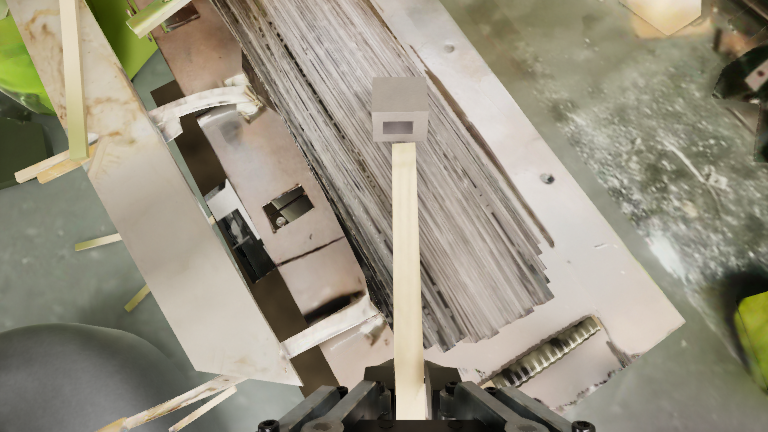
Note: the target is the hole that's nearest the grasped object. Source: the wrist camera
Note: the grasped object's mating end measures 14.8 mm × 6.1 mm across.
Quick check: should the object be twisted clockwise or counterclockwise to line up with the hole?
clockwise
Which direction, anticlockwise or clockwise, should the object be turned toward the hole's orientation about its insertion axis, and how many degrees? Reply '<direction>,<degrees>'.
clockwise,7
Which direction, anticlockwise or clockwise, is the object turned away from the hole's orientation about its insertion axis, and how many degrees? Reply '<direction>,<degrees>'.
anticlockwise,7
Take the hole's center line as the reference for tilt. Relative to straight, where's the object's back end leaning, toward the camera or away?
It's leaning away from the camera.
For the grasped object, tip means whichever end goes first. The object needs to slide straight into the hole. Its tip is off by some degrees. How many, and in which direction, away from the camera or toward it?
12 degrees, toward the camera.
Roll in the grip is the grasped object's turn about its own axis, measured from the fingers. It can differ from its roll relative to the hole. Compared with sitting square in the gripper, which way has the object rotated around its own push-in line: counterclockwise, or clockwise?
It has rotated counterclockwise, by 7 degrees.
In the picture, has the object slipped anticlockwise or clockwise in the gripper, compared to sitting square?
anticlockwise
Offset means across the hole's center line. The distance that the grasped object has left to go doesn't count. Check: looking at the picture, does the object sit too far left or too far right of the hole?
Too far right
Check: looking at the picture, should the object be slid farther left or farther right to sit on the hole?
Farther left
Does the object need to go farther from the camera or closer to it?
Closer to the camera, by 12.2 mm.
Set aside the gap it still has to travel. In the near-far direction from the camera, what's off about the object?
It's too far from the camera.
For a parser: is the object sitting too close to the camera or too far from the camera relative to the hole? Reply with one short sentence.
It is too far from the camera.
